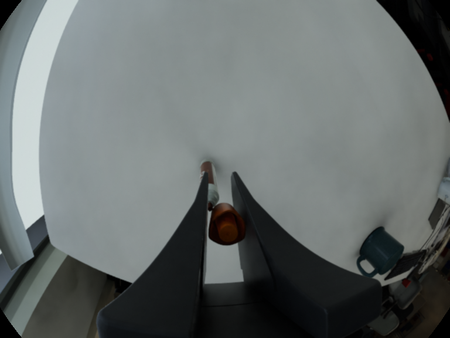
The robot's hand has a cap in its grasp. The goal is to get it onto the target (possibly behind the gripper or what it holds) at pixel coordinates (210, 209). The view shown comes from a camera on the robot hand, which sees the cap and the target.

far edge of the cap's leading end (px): (224, 225)
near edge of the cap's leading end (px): (222, 202)
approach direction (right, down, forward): [-0.11, -0.31, 0.94]
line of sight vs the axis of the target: 31 deg
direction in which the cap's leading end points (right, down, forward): [-0.09, -0.08, 0.99]
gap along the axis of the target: 24.1 mm
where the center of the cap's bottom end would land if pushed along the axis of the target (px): (220, 196)
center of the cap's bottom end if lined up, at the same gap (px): (211, 228)

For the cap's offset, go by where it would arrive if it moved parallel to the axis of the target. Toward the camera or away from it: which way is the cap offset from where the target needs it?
Toward

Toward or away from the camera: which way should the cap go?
Away from the camera

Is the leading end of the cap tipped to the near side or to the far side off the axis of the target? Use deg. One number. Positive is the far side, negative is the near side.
+14
